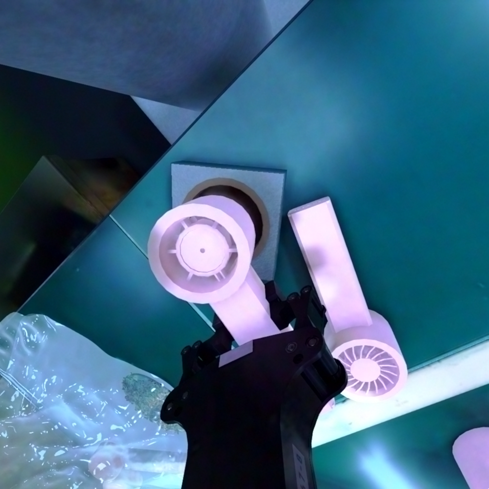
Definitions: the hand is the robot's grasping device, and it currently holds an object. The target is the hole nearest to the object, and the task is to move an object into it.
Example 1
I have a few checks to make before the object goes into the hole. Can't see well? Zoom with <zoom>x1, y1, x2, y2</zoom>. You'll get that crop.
<zoom>160, 150, 310, 300</zoom>
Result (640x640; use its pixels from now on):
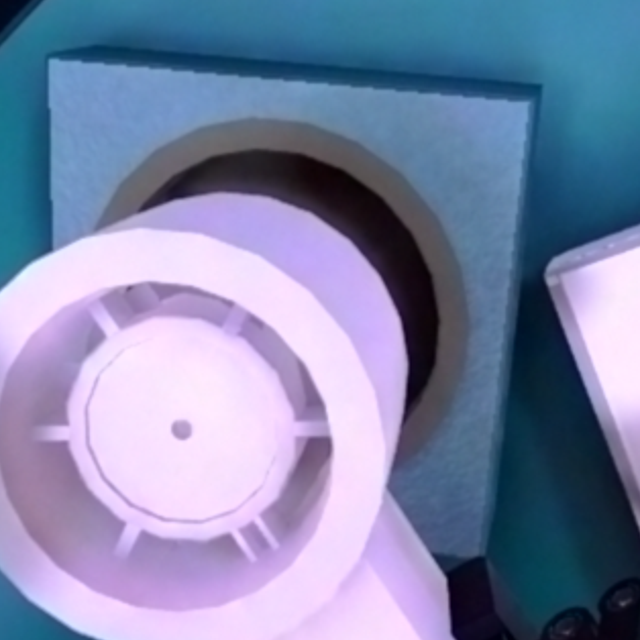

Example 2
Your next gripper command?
Tilt the object's back end 5° left and 4° down in the image, pivoting on its leading end. Then guide it straight in.

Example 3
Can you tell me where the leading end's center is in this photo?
(234, 368)

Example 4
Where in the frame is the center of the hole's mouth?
(270, 320)

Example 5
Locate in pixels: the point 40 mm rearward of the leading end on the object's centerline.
(176, 435)

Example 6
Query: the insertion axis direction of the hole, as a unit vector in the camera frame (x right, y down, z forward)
[0.20, -0.33, 0.92]

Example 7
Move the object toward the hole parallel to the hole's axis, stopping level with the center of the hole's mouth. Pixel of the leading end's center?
(273, 326)
